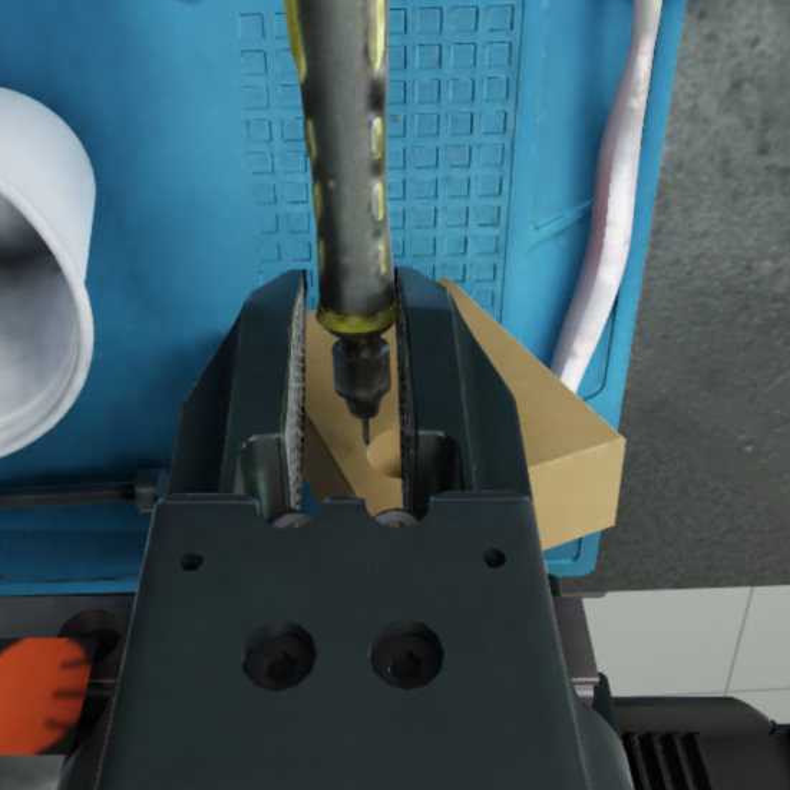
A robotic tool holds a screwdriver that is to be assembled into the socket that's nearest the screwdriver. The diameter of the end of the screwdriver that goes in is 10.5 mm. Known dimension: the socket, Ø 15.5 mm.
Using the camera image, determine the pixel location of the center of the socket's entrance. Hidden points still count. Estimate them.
(407, 452)
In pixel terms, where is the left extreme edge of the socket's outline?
(366, 453)
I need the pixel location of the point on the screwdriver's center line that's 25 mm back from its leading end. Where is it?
(359, 327)
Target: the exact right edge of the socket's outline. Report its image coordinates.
(447, 450)
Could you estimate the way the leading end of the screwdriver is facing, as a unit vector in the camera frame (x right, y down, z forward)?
[0.06, 0.90, 0.44]
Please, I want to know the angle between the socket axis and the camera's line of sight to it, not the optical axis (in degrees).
50.7°
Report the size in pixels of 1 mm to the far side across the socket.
3.3
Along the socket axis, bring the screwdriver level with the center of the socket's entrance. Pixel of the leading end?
(367, 455)
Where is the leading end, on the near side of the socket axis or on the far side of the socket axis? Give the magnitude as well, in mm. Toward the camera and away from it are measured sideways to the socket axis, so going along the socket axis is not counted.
0 mm
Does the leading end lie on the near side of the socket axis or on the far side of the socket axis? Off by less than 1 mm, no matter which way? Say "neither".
neither
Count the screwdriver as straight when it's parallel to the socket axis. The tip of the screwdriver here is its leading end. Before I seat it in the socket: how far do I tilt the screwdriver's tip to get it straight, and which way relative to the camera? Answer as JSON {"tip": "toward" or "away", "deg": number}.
{"tip": "away", "deg": 4.6}
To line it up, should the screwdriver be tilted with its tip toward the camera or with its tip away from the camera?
Tilt it 4.6° with its tip away from the camera.
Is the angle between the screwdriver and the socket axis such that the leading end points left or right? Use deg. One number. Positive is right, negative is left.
0.4
